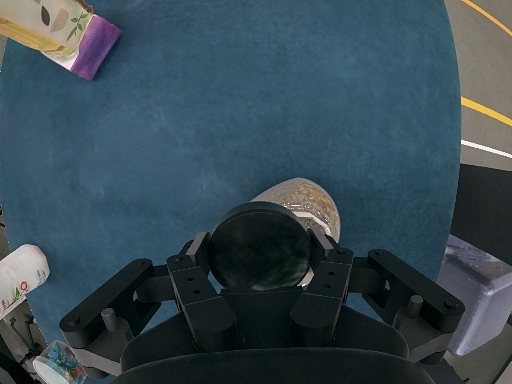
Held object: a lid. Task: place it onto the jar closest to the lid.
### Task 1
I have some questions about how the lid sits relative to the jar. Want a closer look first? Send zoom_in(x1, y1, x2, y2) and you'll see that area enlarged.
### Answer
zoom_in(120, 94, 410, 384)
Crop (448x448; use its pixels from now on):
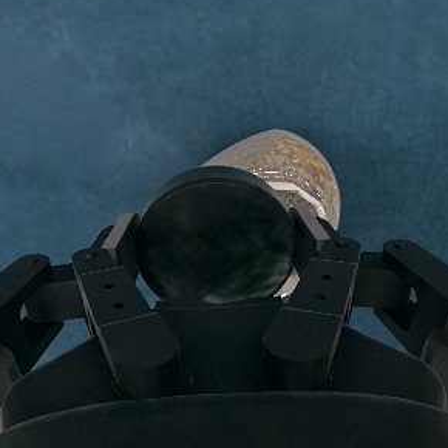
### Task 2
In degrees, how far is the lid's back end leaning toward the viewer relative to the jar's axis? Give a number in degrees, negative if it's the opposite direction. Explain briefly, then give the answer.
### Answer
If it were straight, the lid would be seen about 24° from end-on
It's seen about 29° from end-on
Its back end leans 29 - 24 = 5° away from the viewer, so its leading end points toward the viewer
Answer: -5
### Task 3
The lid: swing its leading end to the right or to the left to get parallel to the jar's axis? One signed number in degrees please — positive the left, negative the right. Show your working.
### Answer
Leading end at [215, 237]
10 mm back along its center line: [216, 249]
If it were straight, that would be at [216, 247]
The difference has a component of 1.3 px to the left
At about 2.56 px/mm, that's 1.3 / 2.56 = 0.5 mm
Its back end leans asin(0.5 / 10) = 3° that way, so its leading end points to the right
Answer: 3
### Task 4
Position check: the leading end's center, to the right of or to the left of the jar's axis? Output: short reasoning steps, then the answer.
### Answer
Leading end at [215, 237], jar at [274, 247]
Gap along the axis ≈ 9.9 mm
Pushed straight on, it lands at [214, 228]
Its miss has a component of 52.0 px to the left
Scale that way ≈ 2.25 px/mm
Offset = 52.0 / 2.25 = 23.1 mm
Answer: Left
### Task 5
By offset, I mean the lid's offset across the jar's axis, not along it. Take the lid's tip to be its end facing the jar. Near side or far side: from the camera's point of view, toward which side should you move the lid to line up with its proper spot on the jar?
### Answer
Far side
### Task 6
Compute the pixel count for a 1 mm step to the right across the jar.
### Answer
2.2
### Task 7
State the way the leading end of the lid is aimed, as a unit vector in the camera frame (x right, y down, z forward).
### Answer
[-0.01, -0.28, 0.96]
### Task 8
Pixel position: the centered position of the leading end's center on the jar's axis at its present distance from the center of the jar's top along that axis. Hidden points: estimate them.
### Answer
[279, 257]
